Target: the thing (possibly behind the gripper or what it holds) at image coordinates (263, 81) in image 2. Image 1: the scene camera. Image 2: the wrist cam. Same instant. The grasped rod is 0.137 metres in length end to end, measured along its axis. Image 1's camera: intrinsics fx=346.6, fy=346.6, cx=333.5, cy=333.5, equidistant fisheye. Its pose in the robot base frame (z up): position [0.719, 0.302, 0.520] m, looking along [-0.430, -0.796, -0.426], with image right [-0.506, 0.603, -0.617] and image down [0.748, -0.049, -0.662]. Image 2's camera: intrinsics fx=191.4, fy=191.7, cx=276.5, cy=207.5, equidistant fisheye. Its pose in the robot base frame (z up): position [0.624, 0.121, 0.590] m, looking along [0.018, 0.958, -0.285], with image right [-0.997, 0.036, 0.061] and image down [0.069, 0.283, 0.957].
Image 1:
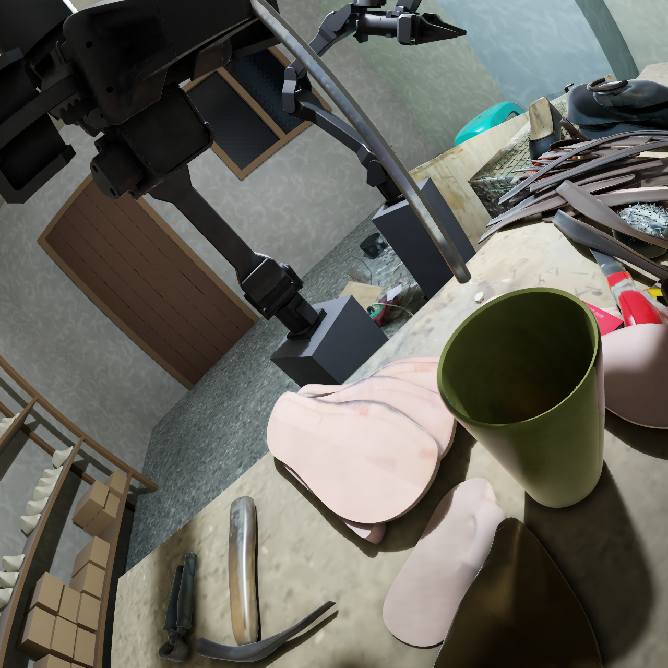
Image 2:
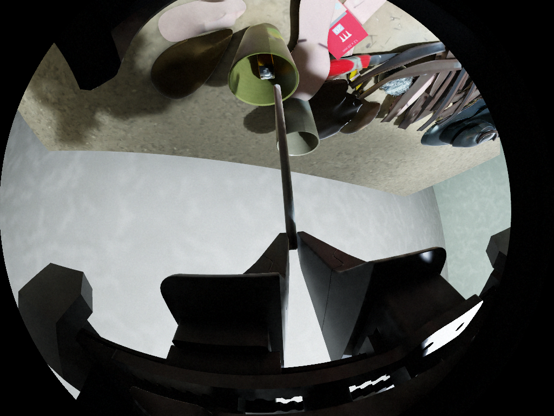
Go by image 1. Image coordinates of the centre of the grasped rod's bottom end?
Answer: [465, 280]
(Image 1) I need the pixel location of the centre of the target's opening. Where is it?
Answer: [513, 348]
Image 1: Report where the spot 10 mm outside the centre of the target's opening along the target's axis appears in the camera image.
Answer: [505, 331]
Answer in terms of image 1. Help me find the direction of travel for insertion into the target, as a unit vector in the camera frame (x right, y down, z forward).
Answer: [0.62, 0.66, 0.43]
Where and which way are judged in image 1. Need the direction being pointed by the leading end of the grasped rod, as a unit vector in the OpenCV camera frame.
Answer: [0.60, 0.67, 0.44]
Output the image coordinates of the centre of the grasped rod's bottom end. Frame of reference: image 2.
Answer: [276, 86]
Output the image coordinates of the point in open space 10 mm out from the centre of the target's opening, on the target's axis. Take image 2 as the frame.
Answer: [263, 87]
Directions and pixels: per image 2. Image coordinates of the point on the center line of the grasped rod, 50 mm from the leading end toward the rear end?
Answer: [281, 127]
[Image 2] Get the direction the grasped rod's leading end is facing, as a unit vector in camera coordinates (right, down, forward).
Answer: [-0.07, -0.96, 0.27]
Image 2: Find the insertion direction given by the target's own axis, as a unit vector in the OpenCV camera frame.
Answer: [-0.06, -0.96, 0.28]
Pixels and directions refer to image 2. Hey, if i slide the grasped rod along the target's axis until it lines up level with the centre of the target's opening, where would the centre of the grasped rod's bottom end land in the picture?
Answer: [274, 70]
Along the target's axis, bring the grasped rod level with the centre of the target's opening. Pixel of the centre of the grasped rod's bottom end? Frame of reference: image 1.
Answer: [492, 327]
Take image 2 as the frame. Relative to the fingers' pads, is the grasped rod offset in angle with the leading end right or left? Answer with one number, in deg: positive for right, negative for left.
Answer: 0
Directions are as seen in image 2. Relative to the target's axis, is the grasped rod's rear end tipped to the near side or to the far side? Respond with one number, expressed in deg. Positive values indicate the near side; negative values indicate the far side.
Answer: -1
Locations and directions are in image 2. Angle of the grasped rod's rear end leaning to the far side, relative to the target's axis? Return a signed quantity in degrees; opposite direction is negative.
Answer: 1
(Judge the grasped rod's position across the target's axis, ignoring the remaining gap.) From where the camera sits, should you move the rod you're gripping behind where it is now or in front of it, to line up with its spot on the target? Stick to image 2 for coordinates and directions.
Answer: Behind
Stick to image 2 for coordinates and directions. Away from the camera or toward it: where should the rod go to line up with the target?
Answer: Away from it
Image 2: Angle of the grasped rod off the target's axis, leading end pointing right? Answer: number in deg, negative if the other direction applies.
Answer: 0
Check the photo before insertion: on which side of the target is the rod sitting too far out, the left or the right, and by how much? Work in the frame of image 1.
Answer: The left, 4 mm
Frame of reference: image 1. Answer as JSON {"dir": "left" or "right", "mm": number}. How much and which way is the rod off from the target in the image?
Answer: {"dir": "left", "mm": 4}
